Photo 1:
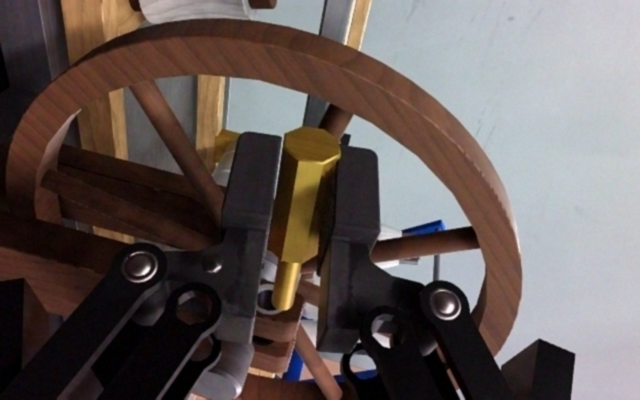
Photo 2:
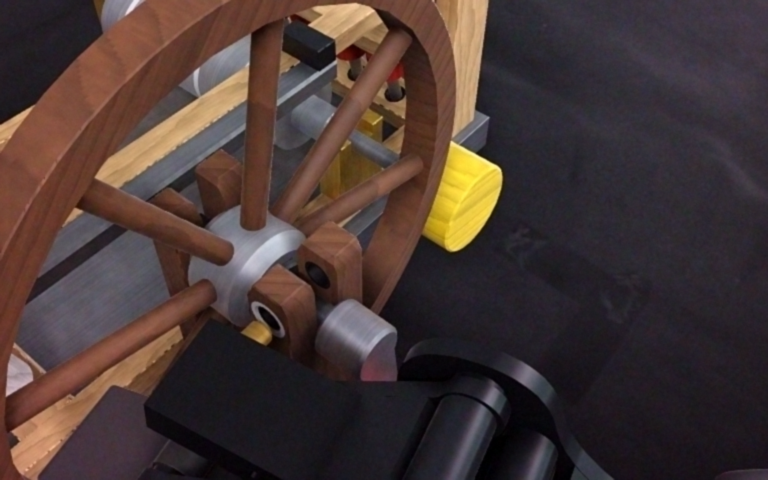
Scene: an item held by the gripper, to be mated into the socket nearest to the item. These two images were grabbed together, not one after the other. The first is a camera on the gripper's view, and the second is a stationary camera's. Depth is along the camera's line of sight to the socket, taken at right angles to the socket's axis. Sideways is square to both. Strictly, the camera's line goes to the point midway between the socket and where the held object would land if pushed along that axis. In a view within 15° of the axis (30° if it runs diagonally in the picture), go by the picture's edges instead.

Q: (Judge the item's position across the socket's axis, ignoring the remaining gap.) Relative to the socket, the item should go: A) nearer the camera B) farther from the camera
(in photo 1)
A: B

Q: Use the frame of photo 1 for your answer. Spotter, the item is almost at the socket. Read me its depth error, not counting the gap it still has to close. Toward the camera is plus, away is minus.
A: +3.3 mm

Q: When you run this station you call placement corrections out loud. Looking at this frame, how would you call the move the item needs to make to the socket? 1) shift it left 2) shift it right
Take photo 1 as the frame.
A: 1

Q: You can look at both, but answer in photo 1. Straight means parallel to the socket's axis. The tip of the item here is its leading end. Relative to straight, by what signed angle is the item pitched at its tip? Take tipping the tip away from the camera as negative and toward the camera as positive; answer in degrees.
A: -2°

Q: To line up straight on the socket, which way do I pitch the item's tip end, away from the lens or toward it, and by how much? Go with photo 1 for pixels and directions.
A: Toward the lens, 2°

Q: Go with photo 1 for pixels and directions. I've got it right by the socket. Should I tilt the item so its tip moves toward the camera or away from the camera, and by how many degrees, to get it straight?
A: Tip toward the camera, 2°
